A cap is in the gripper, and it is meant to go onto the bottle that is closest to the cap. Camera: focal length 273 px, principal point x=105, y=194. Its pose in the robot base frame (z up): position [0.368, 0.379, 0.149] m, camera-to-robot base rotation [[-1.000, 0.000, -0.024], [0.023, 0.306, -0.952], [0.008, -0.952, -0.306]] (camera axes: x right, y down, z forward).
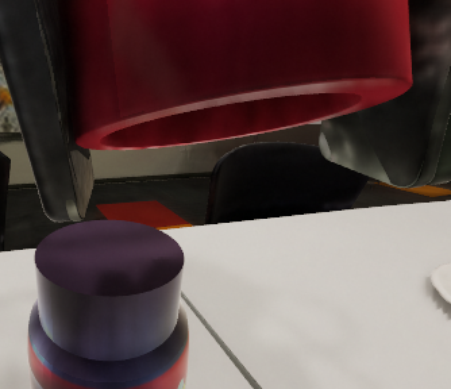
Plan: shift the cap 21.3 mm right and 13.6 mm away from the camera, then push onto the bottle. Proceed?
No. That move goes the wrong way. Tilt the cap's back end 9° right and 13° toward the camera, pivoting on its bottom. Shift the cap 21.3 mm left and 13.6 mm away from the camera. Then slide it straight on.
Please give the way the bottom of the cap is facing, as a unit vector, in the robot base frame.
[-0.12, 0.25, -0.96]
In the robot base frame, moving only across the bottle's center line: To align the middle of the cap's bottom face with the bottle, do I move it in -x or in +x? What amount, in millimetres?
+x, 18.2 mm
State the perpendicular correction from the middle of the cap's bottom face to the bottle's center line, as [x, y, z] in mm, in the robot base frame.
[18.2, -17.5, 0.0]
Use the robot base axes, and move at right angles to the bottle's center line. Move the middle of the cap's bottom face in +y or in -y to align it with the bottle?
-y
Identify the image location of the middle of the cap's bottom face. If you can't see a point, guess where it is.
x=211, y=130
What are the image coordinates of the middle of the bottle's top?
x=109, y=248
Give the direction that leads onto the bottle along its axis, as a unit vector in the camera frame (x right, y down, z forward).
[-0.01, 0.95, 0.31]
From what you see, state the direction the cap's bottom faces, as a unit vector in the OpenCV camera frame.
[0.11, 0.99, 0.06]
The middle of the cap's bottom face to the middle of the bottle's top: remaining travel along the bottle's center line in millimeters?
34.7 mm
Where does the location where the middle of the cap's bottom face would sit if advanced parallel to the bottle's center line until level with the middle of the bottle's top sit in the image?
x=192, y=286
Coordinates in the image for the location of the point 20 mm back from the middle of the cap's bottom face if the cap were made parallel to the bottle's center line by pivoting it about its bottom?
x=227, y=6
